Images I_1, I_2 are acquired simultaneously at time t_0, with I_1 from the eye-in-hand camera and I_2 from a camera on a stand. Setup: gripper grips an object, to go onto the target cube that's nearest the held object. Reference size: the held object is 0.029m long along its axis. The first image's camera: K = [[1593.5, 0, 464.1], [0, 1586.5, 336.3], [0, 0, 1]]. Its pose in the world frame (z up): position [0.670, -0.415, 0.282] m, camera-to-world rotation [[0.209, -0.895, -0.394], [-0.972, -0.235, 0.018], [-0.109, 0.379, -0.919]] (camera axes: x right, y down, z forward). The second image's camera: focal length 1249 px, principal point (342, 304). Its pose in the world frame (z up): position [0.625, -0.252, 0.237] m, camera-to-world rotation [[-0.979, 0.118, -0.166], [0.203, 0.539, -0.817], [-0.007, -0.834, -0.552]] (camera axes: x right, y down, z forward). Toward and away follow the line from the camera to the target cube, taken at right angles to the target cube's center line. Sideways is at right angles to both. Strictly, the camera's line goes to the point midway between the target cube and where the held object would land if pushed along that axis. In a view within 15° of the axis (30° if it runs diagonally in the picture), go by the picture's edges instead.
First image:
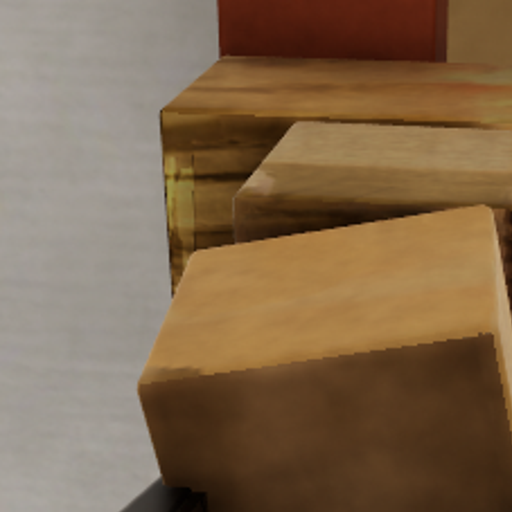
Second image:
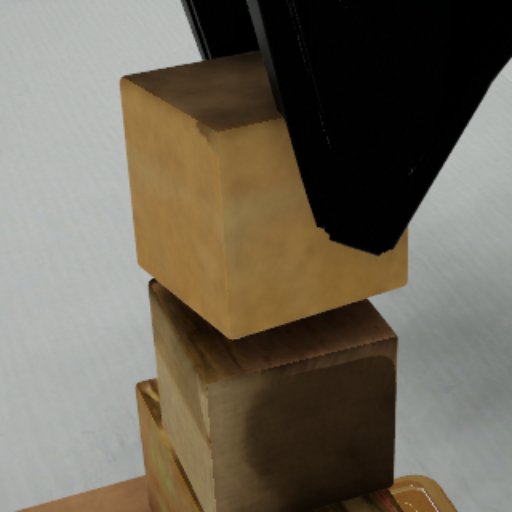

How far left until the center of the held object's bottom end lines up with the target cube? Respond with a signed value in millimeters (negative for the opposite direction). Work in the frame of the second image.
0
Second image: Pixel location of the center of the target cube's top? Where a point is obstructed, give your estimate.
(268, 304)
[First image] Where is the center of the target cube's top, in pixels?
(377, 339)
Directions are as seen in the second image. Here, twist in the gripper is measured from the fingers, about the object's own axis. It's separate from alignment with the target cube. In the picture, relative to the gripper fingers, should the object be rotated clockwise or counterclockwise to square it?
It should be rotated clockwise.
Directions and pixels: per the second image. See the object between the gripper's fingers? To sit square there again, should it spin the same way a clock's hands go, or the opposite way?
It should spin the same way as a clock's hands, by 9°.
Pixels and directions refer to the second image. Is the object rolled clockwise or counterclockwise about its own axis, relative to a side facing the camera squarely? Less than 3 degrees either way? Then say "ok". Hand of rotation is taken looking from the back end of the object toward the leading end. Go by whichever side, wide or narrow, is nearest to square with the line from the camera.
Counterclockwise
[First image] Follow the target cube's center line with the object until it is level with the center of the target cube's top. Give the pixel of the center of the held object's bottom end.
(376, 342)
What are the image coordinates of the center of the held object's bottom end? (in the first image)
(368, 361)
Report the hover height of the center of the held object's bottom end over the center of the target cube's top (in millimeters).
5 mm
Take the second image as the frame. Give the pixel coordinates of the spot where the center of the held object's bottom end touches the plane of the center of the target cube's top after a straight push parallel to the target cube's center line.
(271, 304)
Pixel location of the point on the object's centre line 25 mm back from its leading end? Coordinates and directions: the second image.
(262, 110)
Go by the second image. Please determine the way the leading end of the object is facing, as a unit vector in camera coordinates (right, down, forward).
[0.02, 0.89, 0.45]
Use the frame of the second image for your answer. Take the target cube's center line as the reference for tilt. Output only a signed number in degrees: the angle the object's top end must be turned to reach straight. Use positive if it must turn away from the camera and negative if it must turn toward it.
-7
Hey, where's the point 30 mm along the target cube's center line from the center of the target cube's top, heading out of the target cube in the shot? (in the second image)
(259, 116)
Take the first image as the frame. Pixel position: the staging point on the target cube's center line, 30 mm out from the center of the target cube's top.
(320, 476)
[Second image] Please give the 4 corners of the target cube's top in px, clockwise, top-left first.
(144, 277), (322, 237), (402, 333), (203, 384)
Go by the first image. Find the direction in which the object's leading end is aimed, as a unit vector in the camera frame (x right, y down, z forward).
[0.00, -0.42, 0.91]
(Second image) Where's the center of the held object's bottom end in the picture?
(270, 277)
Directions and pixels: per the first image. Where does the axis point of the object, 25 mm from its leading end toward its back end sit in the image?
(353, 489)
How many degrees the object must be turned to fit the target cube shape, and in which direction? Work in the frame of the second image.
10° clockwise
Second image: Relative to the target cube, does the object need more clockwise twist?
Yes.
